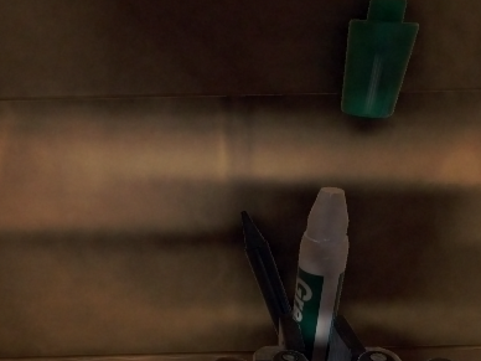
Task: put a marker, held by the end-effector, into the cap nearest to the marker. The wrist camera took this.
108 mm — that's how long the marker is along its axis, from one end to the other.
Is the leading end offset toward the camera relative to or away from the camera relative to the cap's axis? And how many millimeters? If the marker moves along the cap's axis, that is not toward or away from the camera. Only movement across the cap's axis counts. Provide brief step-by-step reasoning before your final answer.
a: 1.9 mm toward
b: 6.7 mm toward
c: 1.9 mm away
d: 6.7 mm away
Leading end at [332, 190], cap at [366, 111]
Gap along the axis ≈ 23.8 mm
Pushed straight in, it lands at [345, 114]
Its miss has a component of 4.3 px toward the camera
Scale that way ≈ 0.64 px/mm
Offset = 4.3 / 0.64 = 6.7 mm
Final answer: b
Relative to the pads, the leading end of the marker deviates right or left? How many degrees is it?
0 degrees
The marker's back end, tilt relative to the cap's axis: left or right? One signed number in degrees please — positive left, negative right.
-2
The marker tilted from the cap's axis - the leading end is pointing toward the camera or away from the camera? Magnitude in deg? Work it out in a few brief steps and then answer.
Leading end at [332, 190]
50 mm back along its center line: [314, 312]
If it were straight, that would be at [313, 305]
The difference has a component of 7.2 px toward the camera
At about 1.43 px/mm, that's 7.2 / 1.43 = 5.0 mm
Its back end leans asin(5.0 / 50) = 6° that way, so its leading end points away from the camera
Final answer: 6 degrees away
